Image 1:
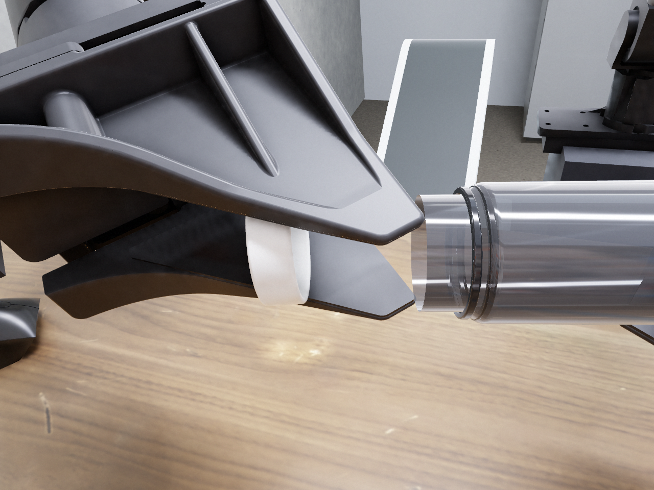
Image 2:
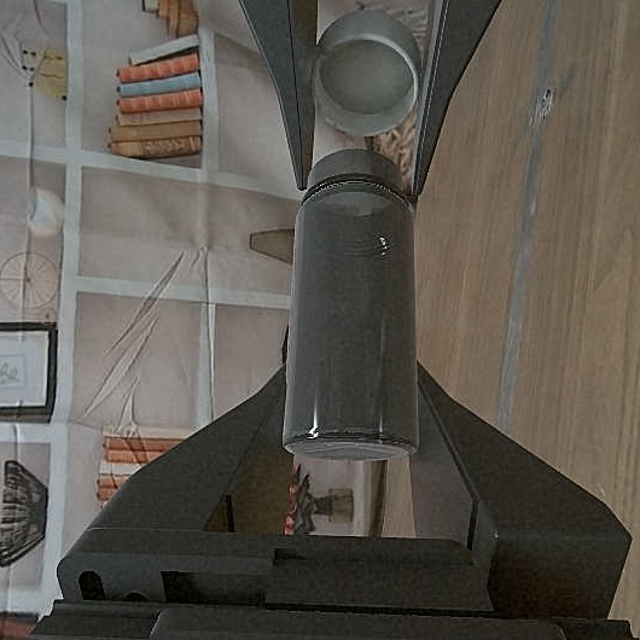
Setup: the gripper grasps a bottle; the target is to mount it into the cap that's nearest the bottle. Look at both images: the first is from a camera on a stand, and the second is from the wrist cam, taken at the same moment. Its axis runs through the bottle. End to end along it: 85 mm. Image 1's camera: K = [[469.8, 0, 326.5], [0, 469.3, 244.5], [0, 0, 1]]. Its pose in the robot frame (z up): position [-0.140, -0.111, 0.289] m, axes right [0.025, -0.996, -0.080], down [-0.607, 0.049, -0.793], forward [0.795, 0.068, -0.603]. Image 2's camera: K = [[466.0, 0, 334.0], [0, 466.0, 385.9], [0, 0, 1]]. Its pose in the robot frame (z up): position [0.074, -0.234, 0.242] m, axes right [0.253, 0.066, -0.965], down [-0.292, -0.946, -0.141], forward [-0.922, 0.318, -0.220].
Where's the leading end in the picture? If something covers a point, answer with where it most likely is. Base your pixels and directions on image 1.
[418, 253]
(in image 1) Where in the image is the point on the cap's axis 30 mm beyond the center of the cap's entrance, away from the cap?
[410, 230]
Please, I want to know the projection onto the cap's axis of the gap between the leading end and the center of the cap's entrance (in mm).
31.0 mm
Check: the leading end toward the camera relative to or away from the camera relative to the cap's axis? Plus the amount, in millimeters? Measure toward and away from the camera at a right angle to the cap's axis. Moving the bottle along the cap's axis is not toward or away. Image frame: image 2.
away, 7.8 mm
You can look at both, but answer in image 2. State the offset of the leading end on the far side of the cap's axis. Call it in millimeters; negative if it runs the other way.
7.8
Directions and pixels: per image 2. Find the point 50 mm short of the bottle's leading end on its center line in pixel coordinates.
[352, 329]
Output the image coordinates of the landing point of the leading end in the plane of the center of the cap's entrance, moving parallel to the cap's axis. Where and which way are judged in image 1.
[300, 262]
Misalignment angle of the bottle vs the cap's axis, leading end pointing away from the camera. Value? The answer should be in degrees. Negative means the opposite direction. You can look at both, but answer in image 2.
-2.0
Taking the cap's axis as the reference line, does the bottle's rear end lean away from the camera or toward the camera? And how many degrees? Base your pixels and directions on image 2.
away, 2.0 degrees
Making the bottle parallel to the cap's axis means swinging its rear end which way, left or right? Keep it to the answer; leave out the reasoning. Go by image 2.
left
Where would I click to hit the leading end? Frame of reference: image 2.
[354, 185]
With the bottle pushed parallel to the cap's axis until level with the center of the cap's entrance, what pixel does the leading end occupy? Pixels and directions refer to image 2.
[362, 112]
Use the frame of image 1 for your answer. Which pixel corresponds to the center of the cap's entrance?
[301, 239]
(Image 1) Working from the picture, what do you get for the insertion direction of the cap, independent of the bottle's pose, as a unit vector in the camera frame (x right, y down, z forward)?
[-0.99, 0.08, 0.09]
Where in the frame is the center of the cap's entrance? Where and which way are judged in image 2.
[364, 91]
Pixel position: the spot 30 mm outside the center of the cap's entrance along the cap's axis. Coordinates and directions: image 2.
[356, 164]
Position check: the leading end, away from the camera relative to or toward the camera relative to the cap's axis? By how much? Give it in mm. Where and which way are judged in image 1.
toward, 4.8 mm
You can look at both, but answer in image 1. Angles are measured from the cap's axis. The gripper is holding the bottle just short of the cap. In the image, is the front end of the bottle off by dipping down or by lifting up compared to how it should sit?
up
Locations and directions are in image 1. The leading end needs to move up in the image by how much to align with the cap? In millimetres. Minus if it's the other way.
6.2
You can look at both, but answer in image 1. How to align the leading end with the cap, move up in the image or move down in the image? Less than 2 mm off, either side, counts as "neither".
up
